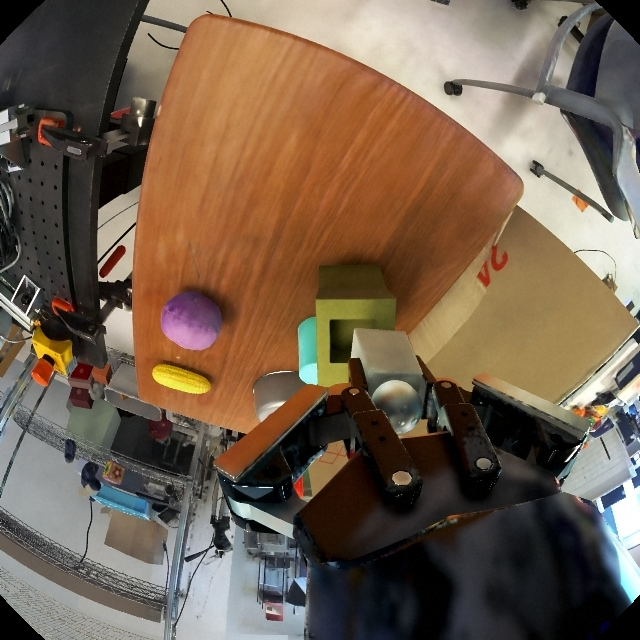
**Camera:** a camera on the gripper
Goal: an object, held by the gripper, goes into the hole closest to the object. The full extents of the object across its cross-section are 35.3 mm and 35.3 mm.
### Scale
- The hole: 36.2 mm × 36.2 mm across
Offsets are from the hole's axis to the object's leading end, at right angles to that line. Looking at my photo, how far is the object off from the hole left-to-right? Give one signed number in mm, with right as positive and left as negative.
+14.7 mm

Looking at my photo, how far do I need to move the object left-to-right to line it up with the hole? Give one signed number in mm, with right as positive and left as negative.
-14.7 mm

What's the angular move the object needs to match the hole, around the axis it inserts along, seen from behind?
4.9 degrees counterclockwise

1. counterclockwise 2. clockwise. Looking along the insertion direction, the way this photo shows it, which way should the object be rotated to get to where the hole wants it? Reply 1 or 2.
1

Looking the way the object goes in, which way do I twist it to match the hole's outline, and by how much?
Counterclockwise, 4.9°

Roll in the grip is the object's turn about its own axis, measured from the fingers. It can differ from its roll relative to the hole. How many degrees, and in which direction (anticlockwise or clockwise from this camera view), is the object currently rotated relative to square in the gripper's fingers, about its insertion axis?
6.1°, clockwise
